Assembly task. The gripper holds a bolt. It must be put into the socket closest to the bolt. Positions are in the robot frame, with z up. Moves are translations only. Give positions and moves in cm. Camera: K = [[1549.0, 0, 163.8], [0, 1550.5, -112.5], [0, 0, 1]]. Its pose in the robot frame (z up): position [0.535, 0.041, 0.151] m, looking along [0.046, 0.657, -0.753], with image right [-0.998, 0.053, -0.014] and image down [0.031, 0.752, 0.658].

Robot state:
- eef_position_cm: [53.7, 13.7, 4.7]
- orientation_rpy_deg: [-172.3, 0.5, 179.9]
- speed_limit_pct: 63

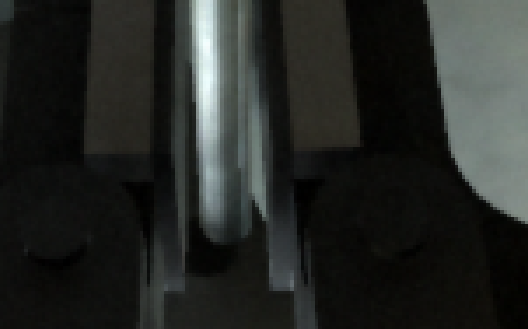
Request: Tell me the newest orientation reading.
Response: [-172.3, 0.5, 179.9]
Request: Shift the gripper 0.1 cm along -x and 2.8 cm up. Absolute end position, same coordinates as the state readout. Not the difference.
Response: [53.6, 13.7, 7.5]
